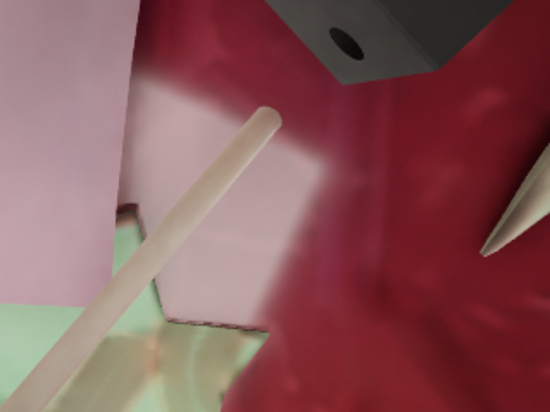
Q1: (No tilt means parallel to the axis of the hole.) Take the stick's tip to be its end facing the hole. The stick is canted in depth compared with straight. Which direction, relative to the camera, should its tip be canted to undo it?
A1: Toward the camera
